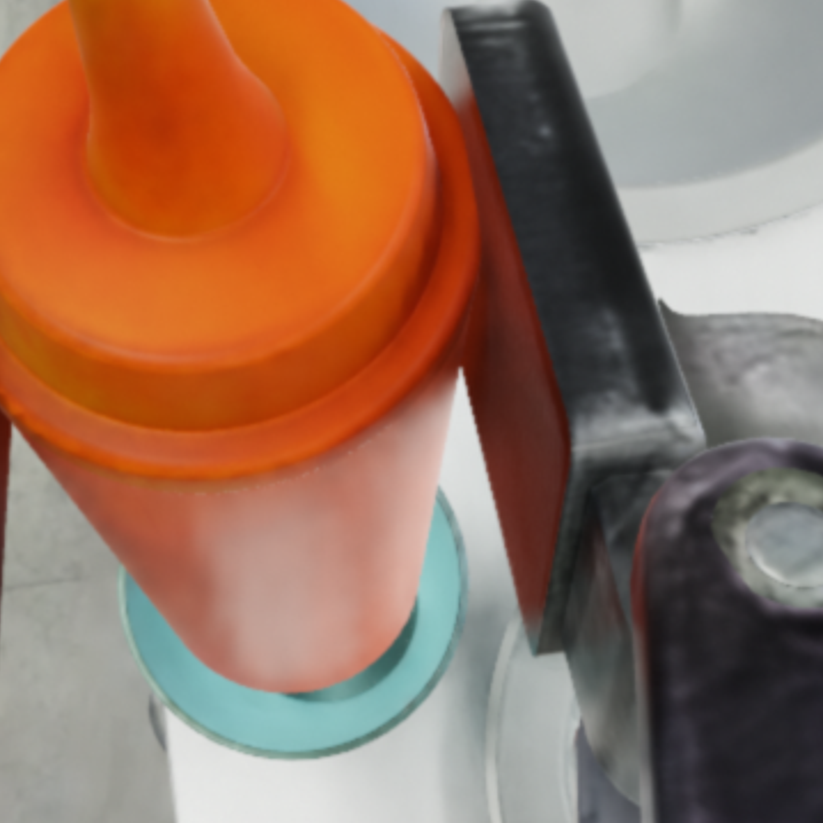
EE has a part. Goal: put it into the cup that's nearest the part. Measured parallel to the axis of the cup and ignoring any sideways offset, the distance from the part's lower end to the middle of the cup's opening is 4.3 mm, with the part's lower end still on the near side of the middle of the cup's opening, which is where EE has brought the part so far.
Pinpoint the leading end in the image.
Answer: [288, 564]
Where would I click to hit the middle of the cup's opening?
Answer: [291, 582]
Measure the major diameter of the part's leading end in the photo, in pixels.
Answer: 262 px
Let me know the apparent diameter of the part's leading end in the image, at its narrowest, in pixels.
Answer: 250 px
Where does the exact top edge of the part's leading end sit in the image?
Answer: [290, 441]
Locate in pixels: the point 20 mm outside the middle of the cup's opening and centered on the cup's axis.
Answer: [277, 571]
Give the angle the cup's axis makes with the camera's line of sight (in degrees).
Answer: 6°
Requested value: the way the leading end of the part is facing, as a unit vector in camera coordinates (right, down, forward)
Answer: [0.05, 0.25, 0.97]
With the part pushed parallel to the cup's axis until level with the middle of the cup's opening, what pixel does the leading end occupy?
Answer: [291, 567]
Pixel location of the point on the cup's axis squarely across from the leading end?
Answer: [288, 580]
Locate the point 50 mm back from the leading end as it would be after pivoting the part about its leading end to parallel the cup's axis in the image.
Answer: [241, 521]
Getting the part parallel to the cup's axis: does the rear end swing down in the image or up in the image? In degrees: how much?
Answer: down, 11°
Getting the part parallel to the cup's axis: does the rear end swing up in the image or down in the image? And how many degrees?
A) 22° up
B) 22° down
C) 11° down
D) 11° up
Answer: C
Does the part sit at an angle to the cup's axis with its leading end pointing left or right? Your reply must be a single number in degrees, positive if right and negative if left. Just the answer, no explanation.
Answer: -1
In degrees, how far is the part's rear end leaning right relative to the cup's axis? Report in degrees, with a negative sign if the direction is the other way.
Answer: +1
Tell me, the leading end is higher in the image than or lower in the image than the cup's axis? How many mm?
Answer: higher, 2.0 mm
